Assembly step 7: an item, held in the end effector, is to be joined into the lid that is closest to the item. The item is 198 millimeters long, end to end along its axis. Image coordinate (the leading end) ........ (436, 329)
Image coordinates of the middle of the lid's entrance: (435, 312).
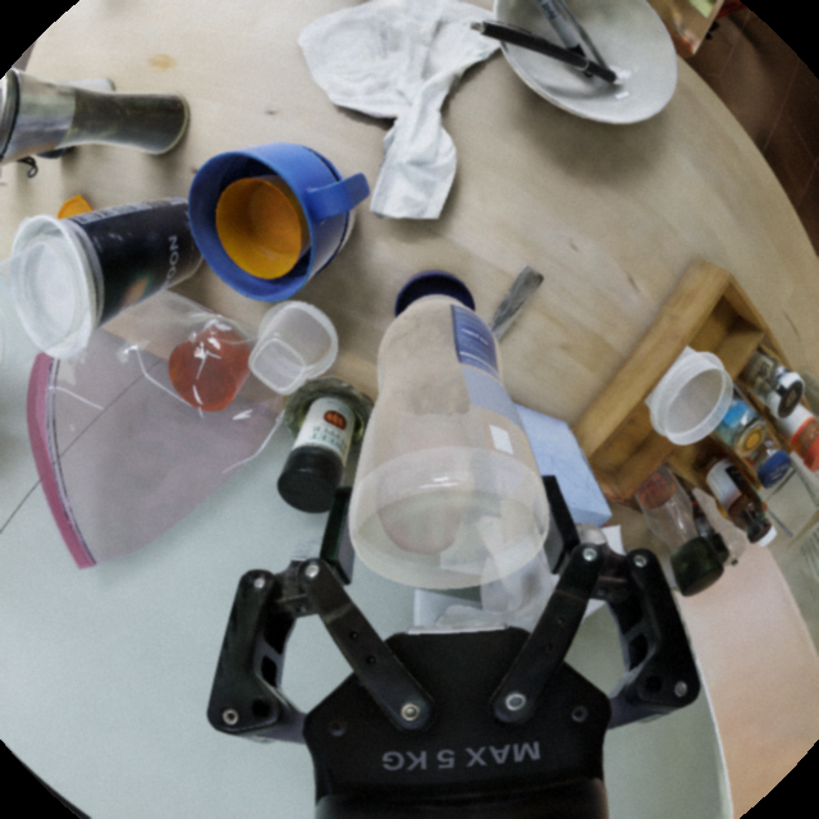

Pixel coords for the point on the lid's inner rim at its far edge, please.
(438, 347)

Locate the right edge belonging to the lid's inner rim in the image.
(473, 309)

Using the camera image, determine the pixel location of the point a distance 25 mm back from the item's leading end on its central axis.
(437, 343)

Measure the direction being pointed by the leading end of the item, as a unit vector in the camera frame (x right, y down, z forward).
[0.03, -0.61, 0.79]

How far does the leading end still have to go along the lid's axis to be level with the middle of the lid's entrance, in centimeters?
Unclear at this size: probably 0 to 1.9 cm. A closer look would settle it.

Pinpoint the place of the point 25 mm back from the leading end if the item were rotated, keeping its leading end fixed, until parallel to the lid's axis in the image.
(437, 341)

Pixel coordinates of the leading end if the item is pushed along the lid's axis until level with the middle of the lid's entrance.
(436, 326)

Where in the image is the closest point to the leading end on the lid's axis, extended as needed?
(435, 315)

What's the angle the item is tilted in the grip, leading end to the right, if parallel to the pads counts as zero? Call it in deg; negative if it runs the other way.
0

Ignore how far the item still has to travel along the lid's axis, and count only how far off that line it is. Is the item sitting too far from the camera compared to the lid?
Yes
